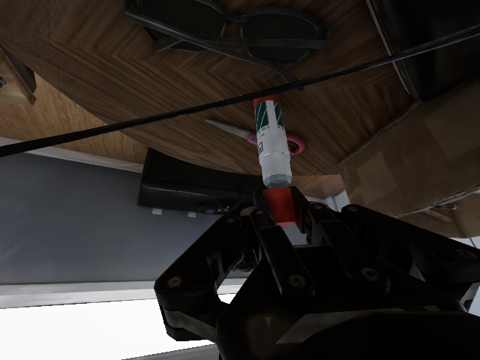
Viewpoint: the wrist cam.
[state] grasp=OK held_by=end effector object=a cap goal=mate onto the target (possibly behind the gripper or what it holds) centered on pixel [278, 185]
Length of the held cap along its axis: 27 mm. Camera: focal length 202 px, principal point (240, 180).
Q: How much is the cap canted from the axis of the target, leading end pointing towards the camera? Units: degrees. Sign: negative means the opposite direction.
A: 9
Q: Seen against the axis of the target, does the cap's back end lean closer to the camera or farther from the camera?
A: Farther
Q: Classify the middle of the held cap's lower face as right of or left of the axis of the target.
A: Left
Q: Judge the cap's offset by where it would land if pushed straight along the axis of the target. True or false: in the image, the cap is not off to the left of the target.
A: False
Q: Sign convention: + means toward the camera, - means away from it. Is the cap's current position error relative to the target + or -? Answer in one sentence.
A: The error is -.
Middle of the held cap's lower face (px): (274, 192)
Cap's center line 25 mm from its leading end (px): (279, 222)
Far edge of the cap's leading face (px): (275, 196)
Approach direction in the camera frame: [-0.03, -0.87, 0.49]
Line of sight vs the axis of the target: 63°
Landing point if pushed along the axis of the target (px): (274, 189)
